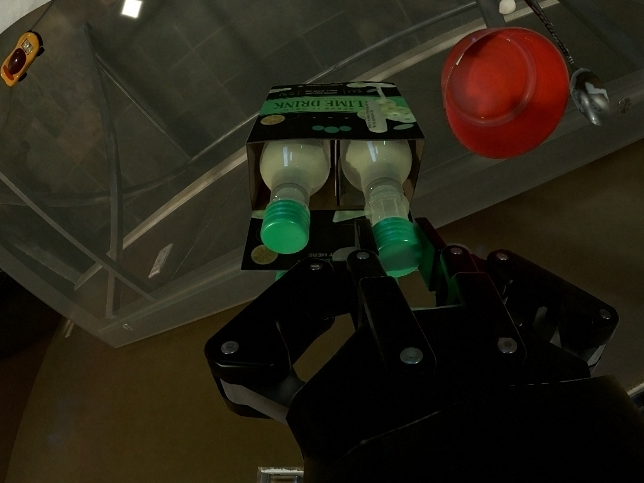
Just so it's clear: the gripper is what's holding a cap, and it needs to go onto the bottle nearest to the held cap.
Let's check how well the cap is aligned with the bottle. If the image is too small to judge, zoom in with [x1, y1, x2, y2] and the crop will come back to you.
[340, 180, 440, 280]
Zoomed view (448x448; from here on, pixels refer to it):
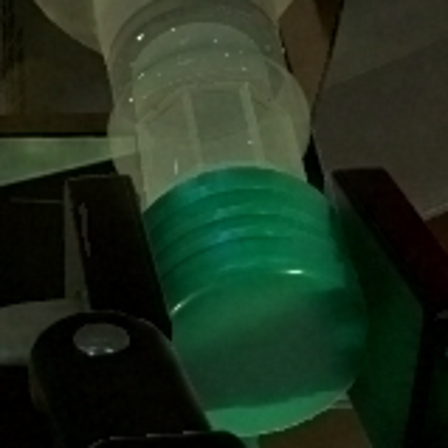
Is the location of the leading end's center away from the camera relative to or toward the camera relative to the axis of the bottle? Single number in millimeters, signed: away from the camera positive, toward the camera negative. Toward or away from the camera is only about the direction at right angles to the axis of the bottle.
+0.2
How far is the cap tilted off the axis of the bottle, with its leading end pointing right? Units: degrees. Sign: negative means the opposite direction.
-2
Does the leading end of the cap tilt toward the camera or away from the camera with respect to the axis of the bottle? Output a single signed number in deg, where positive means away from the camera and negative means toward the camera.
+5
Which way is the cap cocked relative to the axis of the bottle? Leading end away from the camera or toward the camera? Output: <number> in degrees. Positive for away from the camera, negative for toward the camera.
+5
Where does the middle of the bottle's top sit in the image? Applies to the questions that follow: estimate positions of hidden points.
(227, 223)
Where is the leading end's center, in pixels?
(232, 253)
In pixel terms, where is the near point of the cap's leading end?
(215, 164)
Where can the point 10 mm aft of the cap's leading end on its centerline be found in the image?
(246, 311)
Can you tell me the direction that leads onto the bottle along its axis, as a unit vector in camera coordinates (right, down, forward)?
[0.02, -0.71, 0.70]
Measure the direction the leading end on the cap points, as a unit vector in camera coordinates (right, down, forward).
[0.01, -0.65, 0.76]
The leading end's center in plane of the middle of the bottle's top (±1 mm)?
No
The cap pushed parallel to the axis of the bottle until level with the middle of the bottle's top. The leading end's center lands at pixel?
(227, 224)
